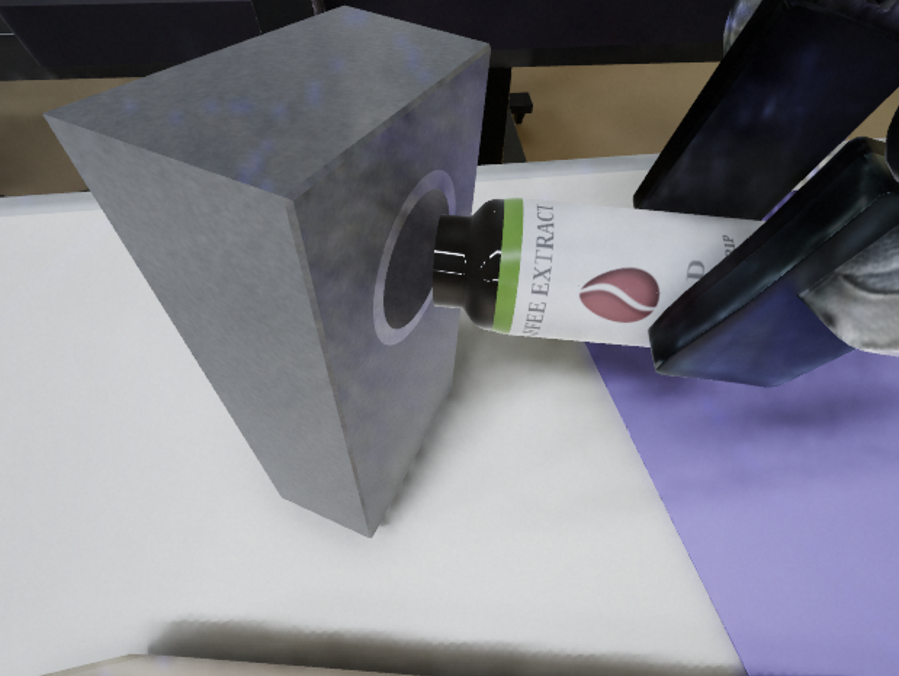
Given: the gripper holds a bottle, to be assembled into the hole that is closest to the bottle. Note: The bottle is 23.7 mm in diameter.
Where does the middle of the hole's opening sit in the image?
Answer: [419, 261]
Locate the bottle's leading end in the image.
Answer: [438, 260]
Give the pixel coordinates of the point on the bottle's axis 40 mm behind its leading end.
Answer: [662, 281]
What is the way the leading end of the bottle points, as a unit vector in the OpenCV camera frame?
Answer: [-1.00, -0.09, -0.02]
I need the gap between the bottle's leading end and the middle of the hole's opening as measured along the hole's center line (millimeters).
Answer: 3.8 mm
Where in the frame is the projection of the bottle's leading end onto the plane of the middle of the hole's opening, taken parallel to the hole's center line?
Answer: [418, 253]
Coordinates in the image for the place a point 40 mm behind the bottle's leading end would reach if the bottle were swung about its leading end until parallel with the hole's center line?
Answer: [662, 338]
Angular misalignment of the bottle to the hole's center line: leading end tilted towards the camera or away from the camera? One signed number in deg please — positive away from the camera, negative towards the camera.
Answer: -11.2
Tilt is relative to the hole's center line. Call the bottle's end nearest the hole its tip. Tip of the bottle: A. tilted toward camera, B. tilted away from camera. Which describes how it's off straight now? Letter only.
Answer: A
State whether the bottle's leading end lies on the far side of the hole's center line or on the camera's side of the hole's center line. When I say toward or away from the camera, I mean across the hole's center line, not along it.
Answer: Camera's side
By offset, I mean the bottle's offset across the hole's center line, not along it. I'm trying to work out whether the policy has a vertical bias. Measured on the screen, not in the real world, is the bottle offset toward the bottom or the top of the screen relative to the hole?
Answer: Top
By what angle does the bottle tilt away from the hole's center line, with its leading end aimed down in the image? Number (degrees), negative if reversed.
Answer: 14.0
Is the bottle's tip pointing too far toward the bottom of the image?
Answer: Yes
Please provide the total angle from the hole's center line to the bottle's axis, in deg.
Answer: 17.9 degrees
